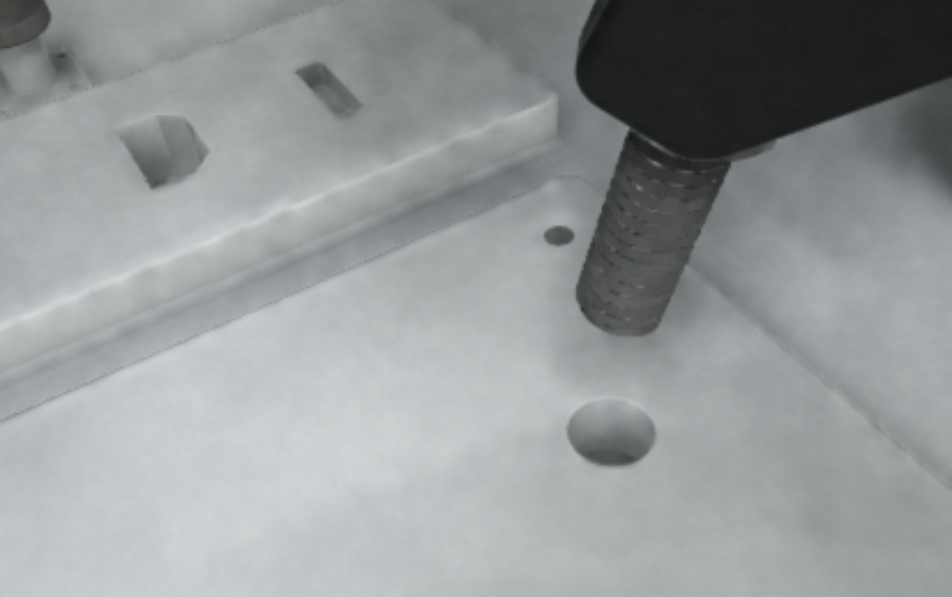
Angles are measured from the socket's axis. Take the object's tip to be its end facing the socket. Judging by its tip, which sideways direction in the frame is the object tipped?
Left
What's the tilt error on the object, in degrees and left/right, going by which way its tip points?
12° left
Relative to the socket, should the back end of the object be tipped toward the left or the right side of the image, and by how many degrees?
Toward the left side, 12 degrees
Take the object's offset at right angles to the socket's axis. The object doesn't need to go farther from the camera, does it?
No, it doesn't.
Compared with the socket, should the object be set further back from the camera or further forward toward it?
Further forward
